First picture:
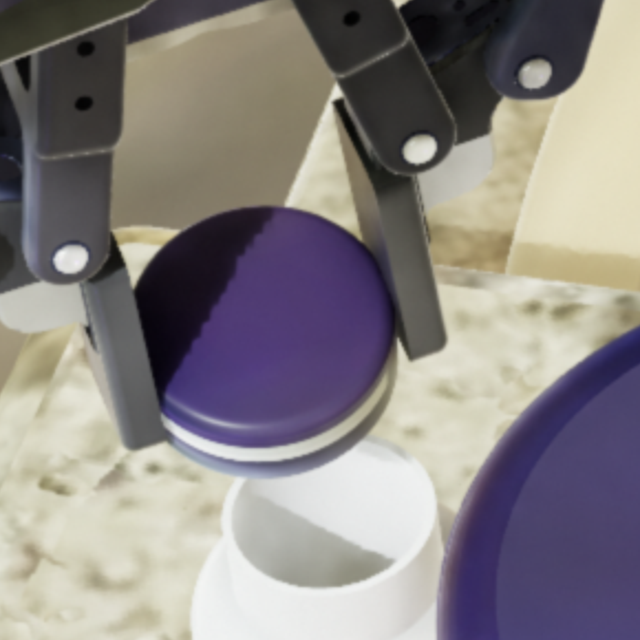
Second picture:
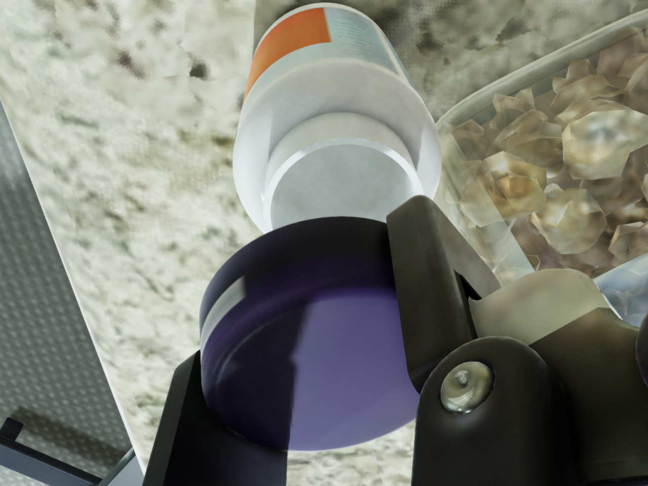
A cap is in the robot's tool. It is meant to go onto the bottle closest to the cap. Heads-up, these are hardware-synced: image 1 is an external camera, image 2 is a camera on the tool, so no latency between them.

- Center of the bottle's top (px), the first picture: (328, 511)
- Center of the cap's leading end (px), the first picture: (266, 364)
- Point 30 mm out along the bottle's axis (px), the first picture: (305, 383)
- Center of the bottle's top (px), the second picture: (344, 213)
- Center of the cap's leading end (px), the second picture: (322, 309)
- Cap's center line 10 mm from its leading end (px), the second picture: (333, 356)
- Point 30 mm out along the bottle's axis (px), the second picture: (356, 296)
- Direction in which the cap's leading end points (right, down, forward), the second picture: [-0.18, -0.65, 0.74]
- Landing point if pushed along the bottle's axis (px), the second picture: (316, 216)
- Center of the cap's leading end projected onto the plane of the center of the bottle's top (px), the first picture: (292, 505)
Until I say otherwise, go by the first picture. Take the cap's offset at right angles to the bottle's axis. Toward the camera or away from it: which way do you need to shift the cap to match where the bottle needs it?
Toward
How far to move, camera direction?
3 mm toward the camera.
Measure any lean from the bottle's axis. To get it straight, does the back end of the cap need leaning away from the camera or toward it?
Away from the camera
